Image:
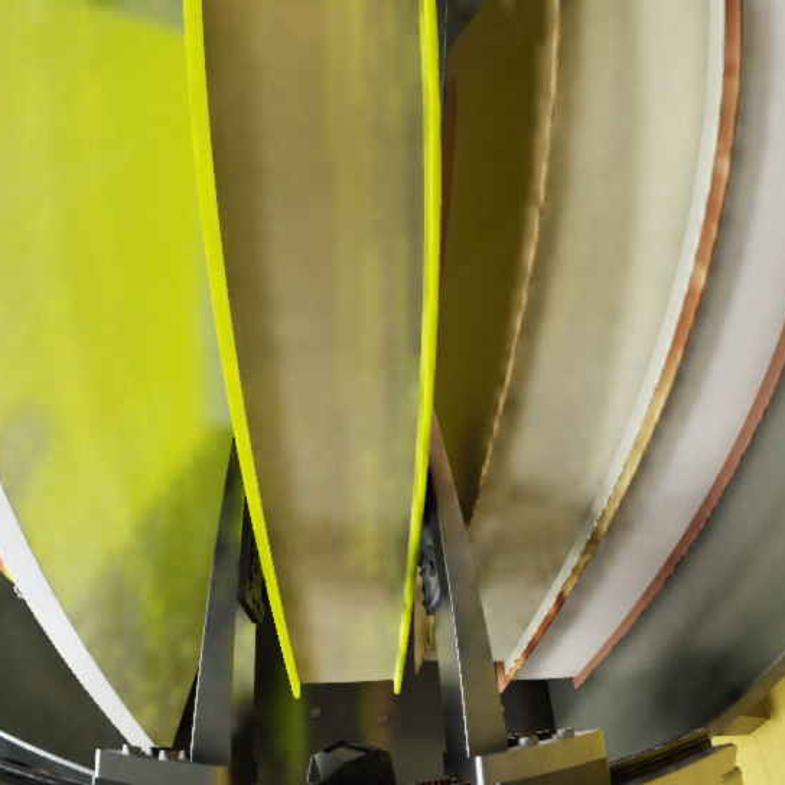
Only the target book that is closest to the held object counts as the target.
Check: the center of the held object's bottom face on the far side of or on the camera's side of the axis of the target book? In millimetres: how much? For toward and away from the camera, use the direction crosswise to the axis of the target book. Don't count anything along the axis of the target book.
Unclear from this view: somewhere between 24.0 mm to the camera's side and 8.0 mm to the camera's side. A closer look or another angle would help.

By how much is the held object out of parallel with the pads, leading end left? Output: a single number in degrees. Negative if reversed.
-90

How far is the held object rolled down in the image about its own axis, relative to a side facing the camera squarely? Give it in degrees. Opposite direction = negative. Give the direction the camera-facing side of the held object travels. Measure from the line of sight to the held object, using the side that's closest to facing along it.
+18

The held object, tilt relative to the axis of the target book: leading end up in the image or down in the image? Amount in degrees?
7 degrees up

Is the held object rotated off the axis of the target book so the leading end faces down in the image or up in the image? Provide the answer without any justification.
up

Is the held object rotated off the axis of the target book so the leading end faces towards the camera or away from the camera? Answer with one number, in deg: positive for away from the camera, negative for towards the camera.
+5

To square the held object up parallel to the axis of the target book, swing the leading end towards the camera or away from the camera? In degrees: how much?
5 degrees towards

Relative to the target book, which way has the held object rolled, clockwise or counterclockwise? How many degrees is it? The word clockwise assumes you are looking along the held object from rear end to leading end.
1 degree counterclockwise

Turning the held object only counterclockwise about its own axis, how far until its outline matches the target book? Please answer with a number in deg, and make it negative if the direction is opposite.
-1

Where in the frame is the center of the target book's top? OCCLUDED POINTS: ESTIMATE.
[449, 314]

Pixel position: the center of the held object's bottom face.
[384, 306]

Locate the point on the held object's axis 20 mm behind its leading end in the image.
[330, 308]

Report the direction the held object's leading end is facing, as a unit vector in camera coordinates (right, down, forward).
[1.00, -0.05, -0.01]

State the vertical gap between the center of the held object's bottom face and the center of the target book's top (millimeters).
26.1

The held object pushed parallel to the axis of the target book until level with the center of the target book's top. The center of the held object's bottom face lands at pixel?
[454, 313]
